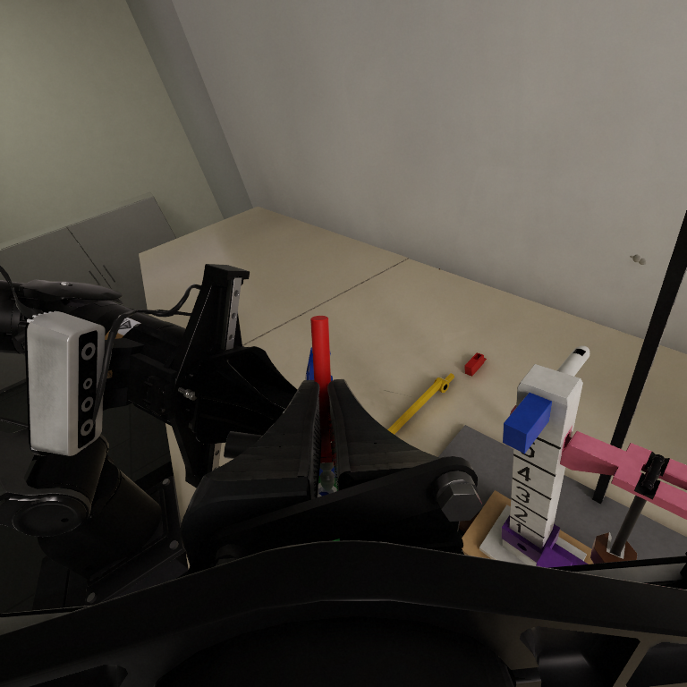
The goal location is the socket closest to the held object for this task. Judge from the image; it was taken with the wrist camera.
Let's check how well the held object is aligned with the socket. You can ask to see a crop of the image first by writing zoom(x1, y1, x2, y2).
zoom(290, 410, 390, 510)
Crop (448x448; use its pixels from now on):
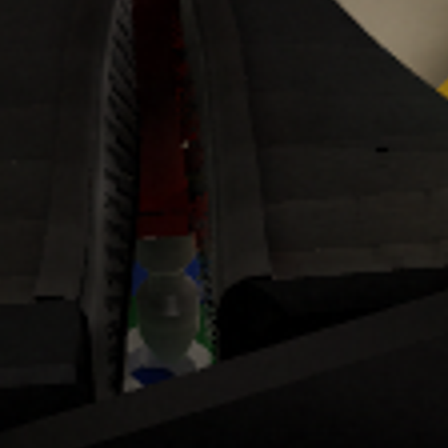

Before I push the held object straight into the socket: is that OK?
Not yet. Swing the held object's rear end 13° right and 4° away from the camera, pivoting on its leading end. Then push it straight in.
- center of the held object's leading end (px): (170, 354)
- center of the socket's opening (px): (162, 368)
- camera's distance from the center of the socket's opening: 16.5 cm
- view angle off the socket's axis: 48°
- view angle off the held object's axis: 46°
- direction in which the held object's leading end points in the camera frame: [0.02, 0.93, 0.36]
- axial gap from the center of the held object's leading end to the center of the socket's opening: 1.9 mm
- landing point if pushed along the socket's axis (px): (166, 369)
